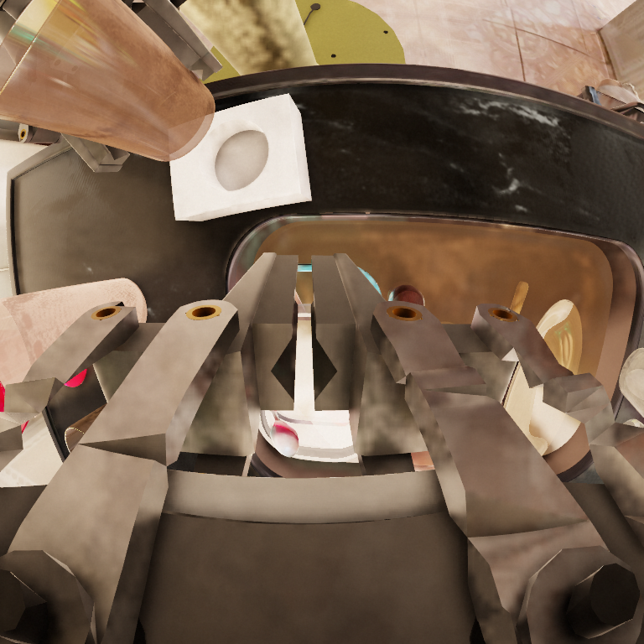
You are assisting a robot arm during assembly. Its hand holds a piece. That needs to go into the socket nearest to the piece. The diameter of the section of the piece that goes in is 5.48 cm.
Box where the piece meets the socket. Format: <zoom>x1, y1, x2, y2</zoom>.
<zoom>0, 0, 350, 350</zoom>
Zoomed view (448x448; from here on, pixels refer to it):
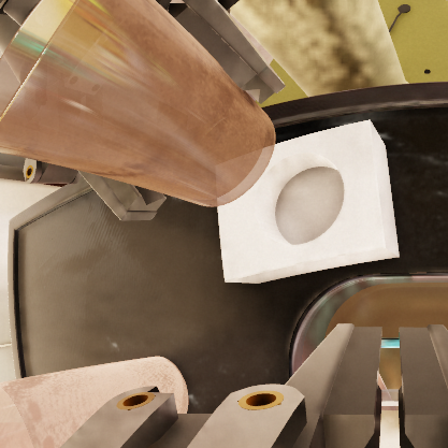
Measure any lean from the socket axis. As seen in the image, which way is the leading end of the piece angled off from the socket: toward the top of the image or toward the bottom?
bottom
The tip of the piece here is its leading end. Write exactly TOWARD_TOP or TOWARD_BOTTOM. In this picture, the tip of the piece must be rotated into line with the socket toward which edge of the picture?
TOWARD_TOP
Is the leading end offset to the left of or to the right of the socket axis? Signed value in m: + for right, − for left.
-0.010
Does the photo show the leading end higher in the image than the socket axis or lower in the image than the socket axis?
higher
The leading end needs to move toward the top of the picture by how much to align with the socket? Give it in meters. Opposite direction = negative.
-0.009
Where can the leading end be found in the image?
[230, 157]
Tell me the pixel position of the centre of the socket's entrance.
[297, 197]
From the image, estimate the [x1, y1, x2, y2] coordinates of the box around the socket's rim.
[254, 153, 344, 244]
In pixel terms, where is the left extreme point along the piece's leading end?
[190, 170]
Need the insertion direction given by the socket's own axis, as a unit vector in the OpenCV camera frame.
[0.14, -0.26, 0.96]
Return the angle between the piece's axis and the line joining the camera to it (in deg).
47 deg
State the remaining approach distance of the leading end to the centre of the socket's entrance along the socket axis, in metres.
0.058 m
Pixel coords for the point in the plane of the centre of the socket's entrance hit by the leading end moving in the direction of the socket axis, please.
[282, 185]
